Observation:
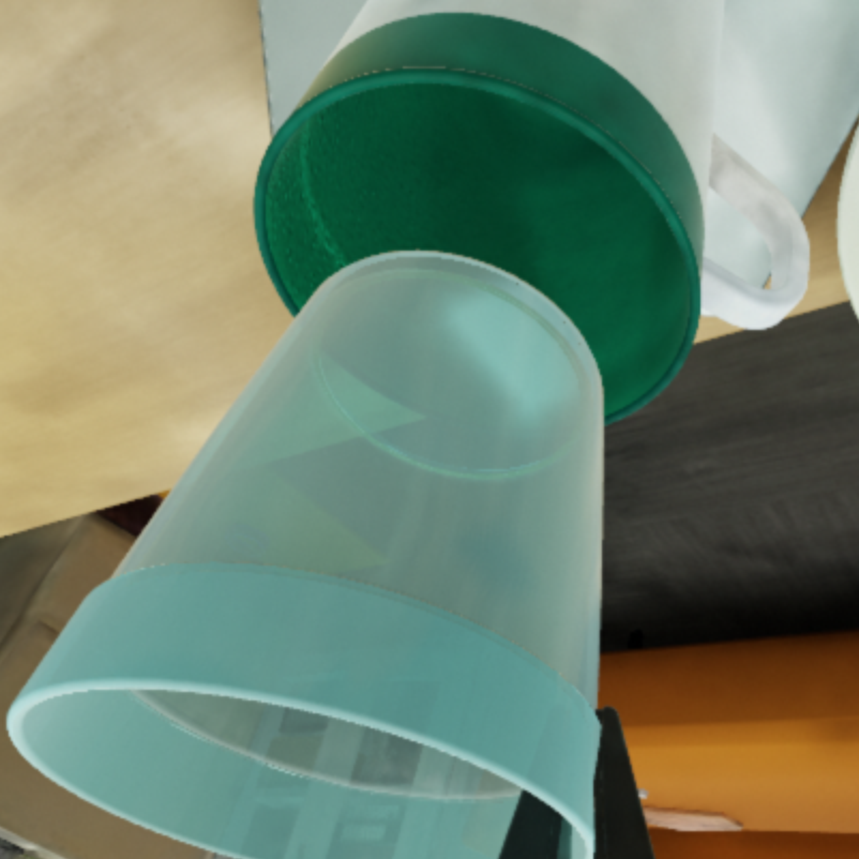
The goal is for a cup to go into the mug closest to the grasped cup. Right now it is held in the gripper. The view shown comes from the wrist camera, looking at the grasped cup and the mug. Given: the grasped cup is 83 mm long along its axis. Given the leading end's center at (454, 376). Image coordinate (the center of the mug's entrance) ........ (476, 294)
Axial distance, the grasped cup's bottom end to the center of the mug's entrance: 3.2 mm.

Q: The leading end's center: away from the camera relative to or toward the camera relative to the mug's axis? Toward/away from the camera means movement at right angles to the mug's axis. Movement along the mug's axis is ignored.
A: Away
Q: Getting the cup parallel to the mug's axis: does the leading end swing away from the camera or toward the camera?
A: Toward
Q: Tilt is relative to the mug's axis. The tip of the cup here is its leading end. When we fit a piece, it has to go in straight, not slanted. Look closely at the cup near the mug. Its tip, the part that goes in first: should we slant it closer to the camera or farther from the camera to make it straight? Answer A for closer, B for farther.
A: A
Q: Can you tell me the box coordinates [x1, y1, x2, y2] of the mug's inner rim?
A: [265, 83, 689, 432]
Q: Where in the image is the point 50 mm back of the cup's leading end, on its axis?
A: (381, 605)
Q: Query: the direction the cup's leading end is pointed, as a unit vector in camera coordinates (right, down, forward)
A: [0.14, -0.82, 0.55]
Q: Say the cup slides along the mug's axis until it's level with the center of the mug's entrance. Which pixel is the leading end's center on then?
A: (459, 363)
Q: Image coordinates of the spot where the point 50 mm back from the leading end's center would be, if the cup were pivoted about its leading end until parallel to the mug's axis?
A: (377, 615)
